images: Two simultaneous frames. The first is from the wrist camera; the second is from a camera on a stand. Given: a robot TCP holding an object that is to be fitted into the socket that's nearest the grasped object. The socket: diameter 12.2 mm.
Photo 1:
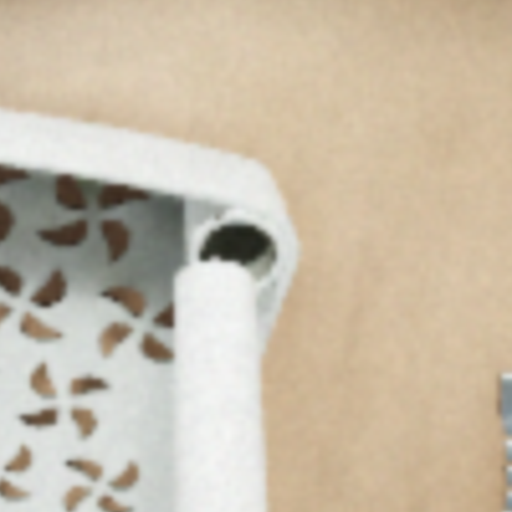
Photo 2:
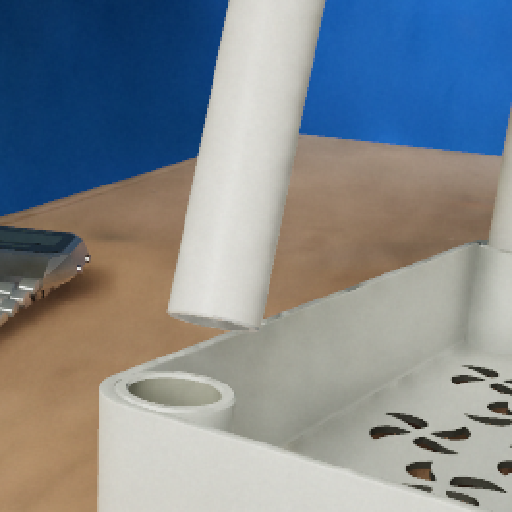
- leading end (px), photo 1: (213, 284)
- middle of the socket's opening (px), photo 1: (237, 257)
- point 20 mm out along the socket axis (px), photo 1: (246, 314)
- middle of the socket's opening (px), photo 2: (175, 389)
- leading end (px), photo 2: (213, 323)
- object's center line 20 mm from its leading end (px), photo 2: (243, 171)
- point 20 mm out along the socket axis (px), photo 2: (187, 239)
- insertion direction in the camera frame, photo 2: [-0.07, 0.94, 0.33]
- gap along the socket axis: 9.7 mm
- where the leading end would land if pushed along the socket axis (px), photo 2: (206, 394)
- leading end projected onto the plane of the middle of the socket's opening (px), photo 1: (211, 258)

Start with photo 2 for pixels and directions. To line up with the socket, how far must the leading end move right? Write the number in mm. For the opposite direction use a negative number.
-4.2

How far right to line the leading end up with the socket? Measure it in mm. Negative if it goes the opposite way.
-4.2

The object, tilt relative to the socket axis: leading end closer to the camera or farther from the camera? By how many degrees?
21° closer

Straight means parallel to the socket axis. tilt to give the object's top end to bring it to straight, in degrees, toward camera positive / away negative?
+21°

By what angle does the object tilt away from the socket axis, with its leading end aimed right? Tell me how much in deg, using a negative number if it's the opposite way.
-6

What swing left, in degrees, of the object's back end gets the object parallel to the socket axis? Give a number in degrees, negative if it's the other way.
6

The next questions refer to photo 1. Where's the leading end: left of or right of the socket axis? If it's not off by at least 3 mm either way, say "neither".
left

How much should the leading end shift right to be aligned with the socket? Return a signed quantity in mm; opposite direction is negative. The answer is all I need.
4.2
